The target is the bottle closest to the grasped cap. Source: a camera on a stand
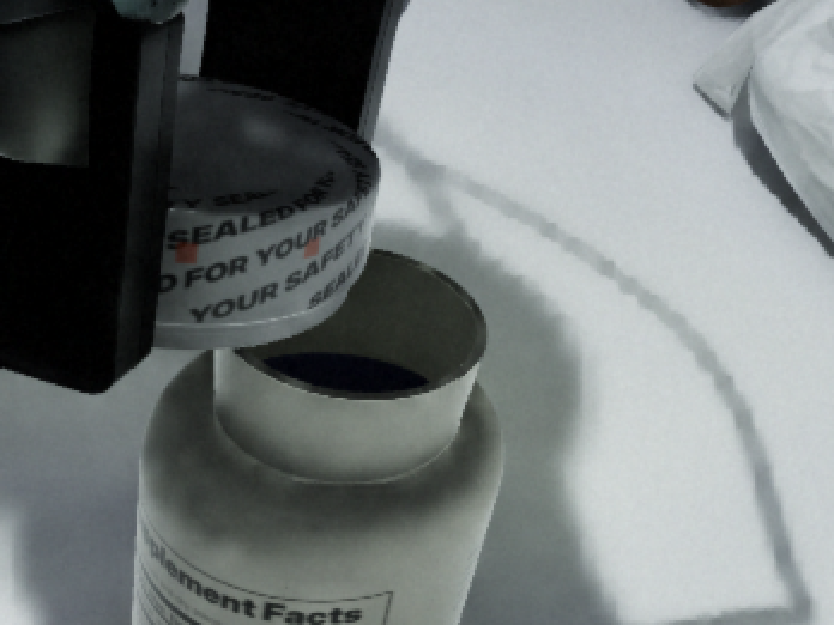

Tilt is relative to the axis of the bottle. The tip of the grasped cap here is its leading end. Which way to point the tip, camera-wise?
Away from the camera.

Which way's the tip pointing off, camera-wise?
Toward the camera.

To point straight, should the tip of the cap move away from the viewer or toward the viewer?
away

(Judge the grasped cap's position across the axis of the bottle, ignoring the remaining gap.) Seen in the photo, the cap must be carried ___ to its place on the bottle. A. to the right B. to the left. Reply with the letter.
A

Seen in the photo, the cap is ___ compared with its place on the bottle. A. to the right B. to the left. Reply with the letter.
B

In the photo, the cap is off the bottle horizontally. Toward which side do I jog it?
The right side
